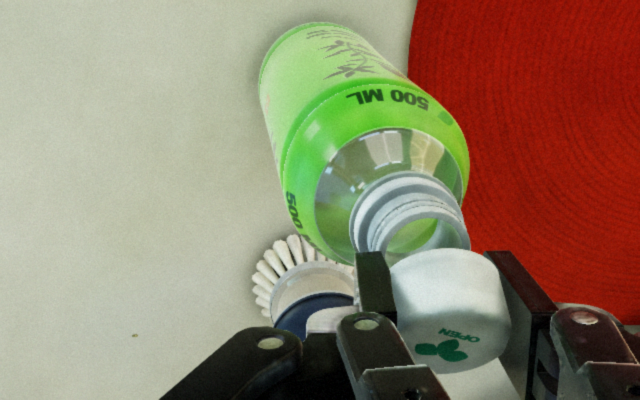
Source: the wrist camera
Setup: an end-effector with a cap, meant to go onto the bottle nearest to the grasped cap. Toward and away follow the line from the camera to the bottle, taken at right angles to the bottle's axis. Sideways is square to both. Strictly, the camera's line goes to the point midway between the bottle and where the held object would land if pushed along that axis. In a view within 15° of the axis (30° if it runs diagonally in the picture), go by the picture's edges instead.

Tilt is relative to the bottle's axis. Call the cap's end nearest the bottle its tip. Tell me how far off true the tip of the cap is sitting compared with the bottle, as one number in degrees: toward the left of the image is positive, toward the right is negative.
-17°
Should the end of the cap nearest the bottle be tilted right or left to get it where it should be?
left
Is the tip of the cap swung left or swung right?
It's swung right.
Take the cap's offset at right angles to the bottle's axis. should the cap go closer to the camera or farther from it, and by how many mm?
closer to the camera, 1.9 mm
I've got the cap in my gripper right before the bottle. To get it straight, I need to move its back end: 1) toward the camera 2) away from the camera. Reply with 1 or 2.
1
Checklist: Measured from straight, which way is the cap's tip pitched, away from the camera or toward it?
The tip is pitched 18° toward the camera.
